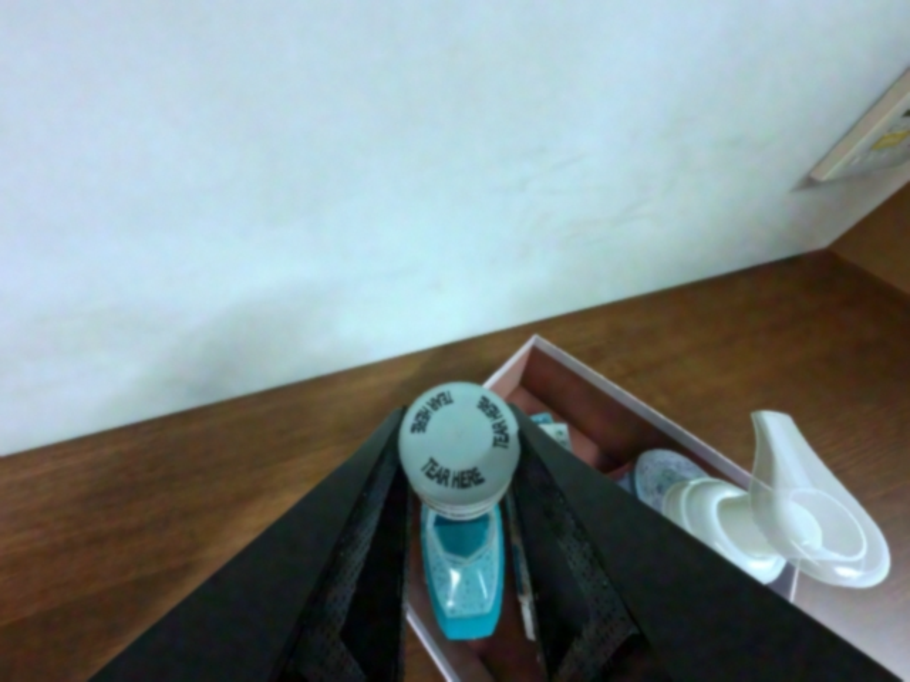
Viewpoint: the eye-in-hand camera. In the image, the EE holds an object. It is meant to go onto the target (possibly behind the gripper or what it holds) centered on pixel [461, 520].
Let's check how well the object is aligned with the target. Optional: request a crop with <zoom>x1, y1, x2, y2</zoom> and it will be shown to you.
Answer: <zoom>320, 360, 590, 630</zoom>
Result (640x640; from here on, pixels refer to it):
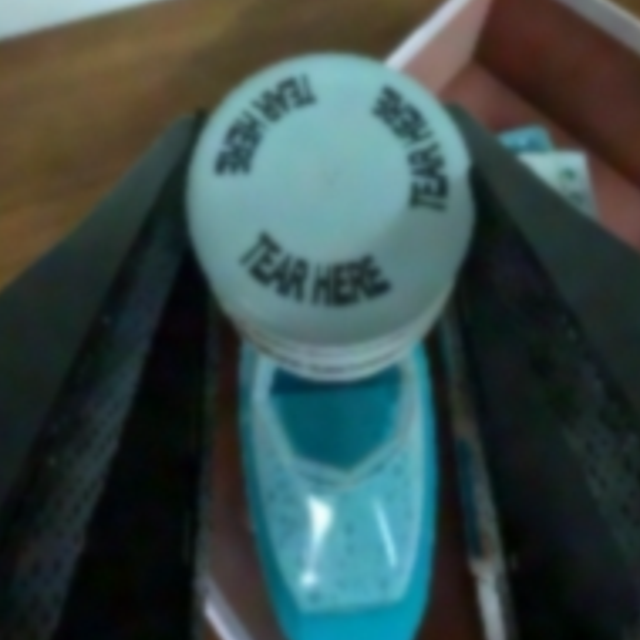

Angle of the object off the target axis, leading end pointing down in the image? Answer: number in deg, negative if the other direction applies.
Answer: 1.5

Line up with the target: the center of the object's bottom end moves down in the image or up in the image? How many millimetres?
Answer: Down, 15 mm

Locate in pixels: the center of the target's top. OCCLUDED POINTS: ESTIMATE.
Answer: [335, 382]

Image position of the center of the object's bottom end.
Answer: [332, 252]

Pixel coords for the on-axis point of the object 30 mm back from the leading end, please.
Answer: [330, 184]

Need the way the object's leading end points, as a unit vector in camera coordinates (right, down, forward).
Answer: [0.02, 0.61, 0.80]

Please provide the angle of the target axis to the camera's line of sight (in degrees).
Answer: 2.9 degrees

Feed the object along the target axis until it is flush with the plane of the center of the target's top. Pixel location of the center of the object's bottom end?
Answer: [332, 281]
